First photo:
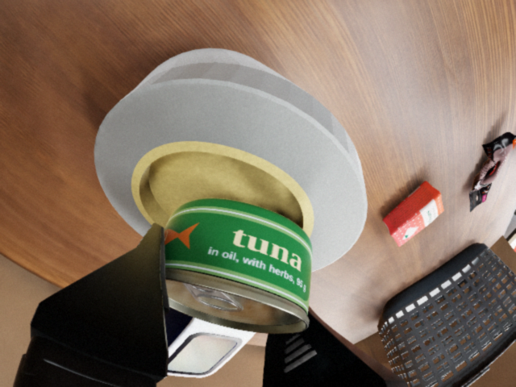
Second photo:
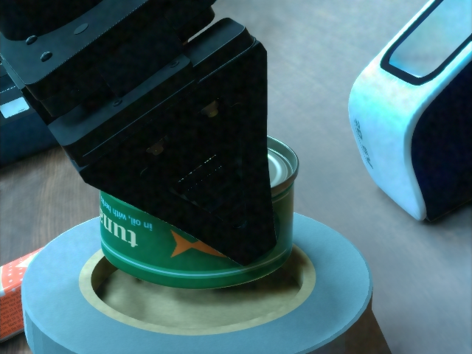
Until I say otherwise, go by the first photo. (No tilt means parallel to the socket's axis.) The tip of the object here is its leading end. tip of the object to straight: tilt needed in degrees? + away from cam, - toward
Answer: +2°
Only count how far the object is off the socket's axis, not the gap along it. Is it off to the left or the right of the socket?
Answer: right
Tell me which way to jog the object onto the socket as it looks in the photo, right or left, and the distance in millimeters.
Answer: Left, 13.4 millimeters
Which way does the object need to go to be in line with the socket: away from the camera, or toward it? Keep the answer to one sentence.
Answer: It needs to go toward the camera.
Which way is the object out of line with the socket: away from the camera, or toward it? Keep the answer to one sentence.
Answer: It is out of line away from the camera.
